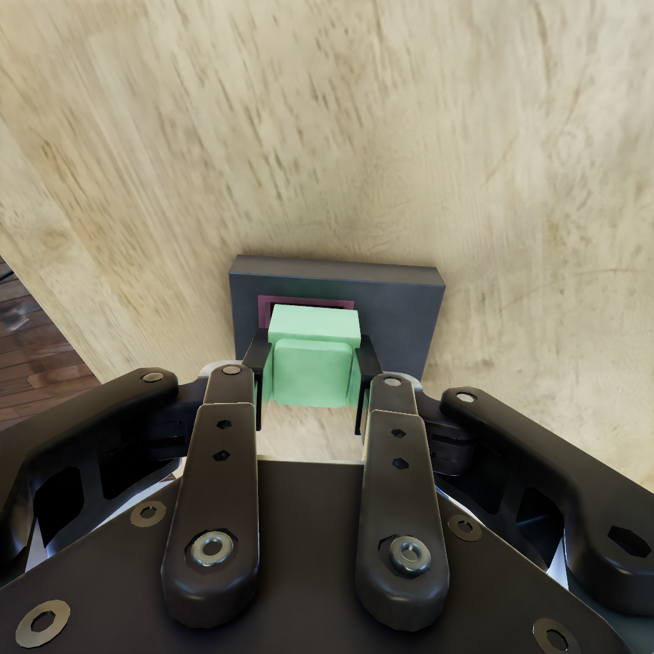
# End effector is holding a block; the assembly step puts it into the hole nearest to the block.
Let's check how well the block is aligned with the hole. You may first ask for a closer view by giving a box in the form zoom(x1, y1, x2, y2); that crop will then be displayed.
zoom(240, 210, 420, 390)
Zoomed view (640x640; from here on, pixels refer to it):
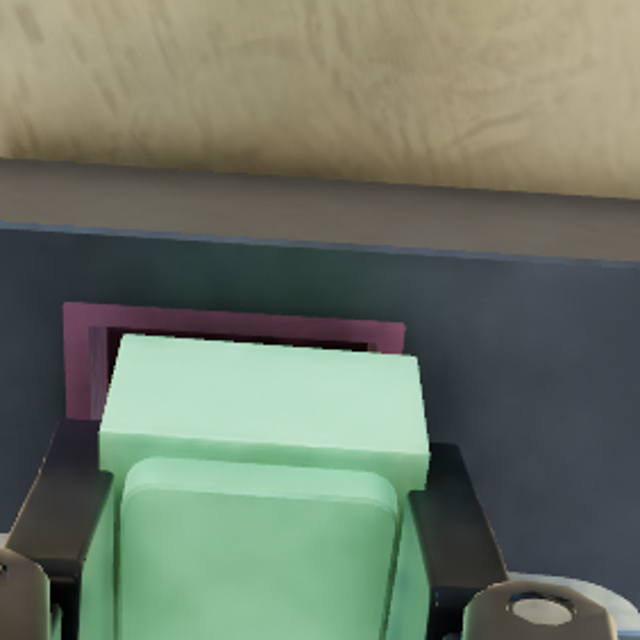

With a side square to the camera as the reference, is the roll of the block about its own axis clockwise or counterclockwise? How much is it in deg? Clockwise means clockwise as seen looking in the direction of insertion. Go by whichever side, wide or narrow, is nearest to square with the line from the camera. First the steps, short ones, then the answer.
Across its leading end, its midline runs from [120, 454] to [399, 474]
Square to the camera, that would run from [120, 457] to [399, 471]
So it's rolled about 1° clockwise
Answer: 1° clockwise

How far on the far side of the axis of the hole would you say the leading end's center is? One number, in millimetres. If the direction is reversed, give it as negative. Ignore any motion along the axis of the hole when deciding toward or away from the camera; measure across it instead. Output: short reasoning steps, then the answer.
Leading end at [260, 464], hole at [228, 452]
Gap along the axis ≈ 6.5 mm
Pushed straight in, it lands at [262, 432]
Its miss has a component of 22.8 px towards the camera
Scale that way ≈ 6.99 px/mm
Offset = 22.8 / 6.99 = 3.3 mm
Answer: -3.3

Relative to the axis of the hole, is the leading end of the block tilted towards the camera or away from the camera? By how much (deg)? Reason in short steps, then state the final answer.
Leading end at [260, 464]
20 mm back along its center line: [254, 577]
If it were straight, that would be at [253, 579]
The difference has a component of 2.4 px towards the camera
At about 7.63 px/mm, that's 2.4 / 7.63 = 0.3 mm
Its rear end leans asin(0.3 / 20) = 1° that way, so its leading end points away from the camera
Answer: 1° away

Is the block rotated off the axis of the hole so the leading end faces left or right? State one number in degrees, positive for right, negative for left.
0
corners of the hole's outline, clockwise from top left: [88, 325], [378, 343], [353, 565], [94, 550]
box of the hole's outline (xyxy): [88, 325, 378, 565]
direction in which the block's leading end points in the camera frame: [0.00, -0.54, 0.84]
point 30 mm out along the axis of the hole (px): [211, 624]
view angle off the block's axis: 35°
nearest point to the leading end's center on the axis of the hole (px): [225, 485]
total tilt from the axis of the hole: 1°
